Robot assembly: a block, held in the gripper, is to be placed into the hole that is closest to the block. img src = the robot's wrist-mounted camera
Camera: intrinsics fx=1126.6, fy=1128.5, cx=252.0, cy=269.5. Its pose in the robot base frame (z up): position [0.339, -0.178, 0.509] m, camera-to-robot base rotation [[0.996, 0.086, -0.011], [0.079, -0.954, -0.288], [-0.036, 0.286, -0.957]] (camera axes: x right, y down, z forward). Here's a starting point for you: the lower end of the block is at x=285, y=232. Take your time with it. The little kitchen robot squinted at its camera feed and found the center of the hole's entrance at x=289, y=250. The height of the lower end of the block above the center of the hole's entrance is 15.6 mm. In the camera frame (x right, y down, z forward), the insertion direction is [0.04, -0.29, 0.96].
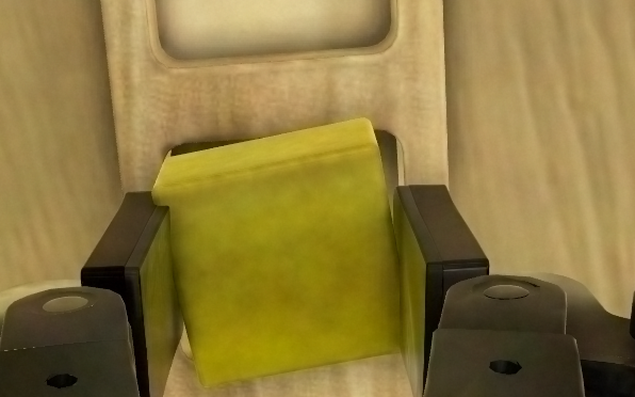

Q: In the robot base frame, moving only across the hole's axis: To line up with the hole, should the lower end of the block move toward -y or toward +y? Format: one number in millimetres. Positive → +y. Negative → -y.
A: -7
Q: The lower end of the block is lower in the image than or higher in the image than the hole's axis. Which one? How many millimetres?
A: Higher, 7 mm
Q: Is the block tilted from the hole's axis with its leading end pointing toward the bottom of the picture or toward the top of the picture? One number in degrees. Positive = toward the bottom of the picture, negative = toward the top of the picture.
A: -4
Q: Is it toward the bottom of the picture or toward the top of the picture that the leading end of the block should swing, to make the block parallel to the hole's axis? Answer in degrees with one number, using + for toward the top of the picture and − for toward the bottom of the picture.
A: -4
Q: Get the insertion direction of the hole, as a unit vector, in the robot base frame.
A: [0.00, 0.00, -1.00]
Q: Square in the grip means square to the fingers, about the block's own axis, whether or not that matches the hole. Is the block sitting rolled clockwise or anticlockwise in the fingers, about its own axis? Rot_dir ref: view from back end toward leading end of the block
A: Anticlockwise
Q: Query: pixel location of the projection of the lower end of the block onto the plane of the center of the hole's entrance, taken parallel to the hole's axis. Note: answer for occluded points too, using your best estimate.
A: x=286, y=208
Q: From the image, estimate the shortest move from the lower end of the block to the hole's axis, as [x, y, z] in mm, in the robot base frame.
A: [1.2, -7.1, 0.0]
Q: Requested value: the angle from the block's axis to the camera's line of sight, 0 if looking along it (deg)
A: 18 degrees
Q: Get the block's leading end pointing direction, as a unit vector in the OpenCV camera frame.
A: [0.03, -0.35, 0.94]
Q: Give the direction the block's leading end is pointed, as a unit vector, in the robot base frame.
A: [-0.01, 0.06, -1.00]
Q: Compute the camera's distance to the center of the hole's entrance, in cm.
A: 18.8 cm
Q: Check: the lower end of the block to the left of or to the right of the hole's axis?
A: Left
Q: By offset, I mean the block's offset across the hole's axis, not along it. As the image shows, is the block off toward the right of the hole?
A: No
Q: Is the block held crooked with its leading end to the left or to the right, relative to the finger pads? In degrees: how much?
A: 0 degrees
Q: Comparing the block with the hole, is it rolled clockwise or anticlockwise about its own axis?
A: Anticlockwise
